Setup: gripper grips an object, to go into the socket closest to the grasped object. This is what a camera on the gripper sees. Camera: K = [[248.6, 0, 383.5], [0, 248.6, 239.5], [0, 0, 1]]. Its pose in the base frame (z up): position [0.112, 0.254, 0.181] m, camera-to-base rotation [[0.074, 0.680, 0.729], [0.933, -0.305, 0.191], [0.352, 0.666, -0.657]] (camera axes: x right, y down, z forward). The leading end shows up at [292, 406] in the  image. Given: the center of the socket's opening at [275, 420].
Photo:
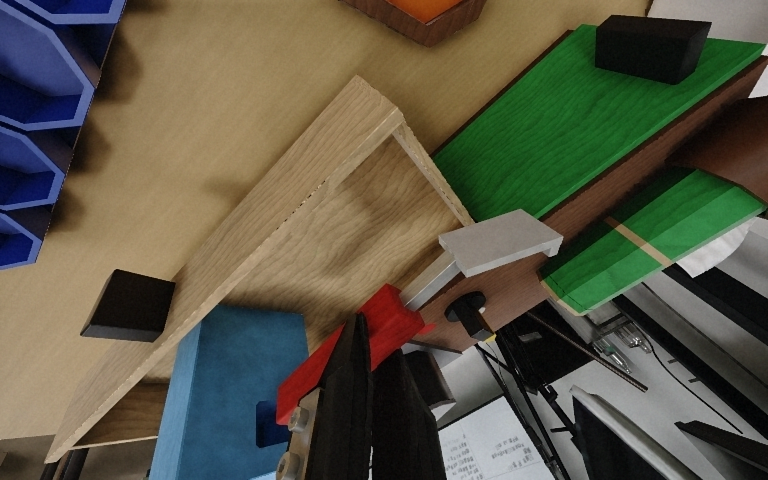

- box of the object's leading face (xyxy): [273, 385, 308, 427]
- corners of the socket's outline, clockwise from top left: [256, 401], [292, 397], [295, 439], [255, 449]
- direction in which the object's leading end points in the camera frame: [-0.67, 0.69, 0.26]
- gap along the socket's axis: 23.8 mm
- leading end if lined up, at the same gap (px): [298, 400]
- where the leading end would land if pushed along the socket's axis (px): [269, 426]
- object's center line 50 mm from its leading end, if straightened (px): [351, 353]

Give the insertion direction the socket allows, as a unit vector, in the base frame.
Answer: [0.68, -0.74, 0.00]

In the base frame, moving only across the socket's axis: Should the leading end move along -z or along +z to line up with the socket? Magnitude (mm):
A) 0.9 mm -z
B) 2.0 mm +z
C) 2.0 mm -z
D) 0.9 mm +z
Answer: C

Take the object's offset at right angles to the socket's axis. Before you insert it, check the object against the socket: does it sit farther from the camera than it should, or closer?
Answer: Closer

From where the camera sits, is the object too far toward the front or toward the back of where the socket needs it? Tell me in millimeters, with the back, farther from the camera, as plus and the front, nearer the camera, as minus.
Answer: -4.1 mm

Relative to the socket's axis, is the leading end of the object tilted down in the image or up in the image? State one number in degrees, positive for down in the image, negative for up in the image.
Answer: 0

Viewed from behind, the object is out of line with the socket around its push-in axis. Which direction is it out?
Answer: Clockwise

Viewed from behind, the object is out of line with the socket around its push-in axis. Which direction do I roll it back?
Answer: Counterclockwise

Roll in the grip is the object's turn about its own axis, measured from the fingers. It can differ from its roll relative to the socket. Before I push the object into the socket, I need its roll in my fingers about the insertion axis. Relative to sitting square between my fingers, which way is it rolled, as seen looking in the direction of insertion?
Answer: Counterclockwise

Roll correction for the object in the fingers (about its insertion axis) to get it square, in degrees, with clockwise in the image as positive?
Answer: 12°

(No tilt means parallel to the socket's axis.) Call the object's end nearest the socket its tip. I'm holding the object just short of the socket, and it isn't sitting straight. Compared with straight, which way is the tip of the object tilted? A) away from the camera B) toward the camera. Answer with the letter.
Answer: B

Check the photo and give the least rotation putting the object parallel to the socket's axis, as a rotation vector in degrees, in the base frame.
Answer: [2, 2, 5]
